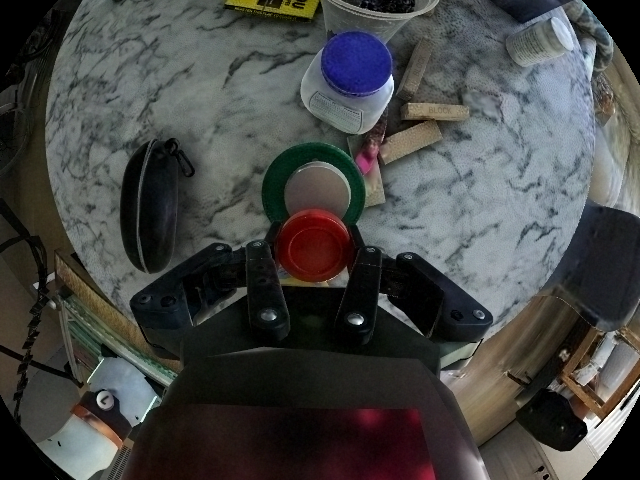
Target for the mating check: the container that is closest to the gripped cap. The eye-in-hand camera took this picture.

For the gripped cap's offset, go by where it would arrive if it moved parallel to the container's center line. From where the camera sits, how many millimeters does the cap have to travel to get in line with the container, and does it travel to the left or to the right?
2 mm, to the right

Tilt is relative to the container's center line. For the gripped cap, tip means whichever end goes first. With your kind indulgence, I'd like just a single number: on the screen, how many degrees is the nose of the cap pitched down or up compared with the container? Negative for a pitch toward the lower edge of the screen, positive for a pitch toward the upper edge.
+5°

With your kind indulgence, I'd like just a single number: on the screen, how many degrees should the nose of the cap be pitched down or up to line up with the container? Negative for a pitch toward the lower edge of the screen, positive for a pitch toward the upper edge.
-5°

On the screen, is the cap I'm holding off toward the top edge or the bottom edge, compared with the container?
bottom
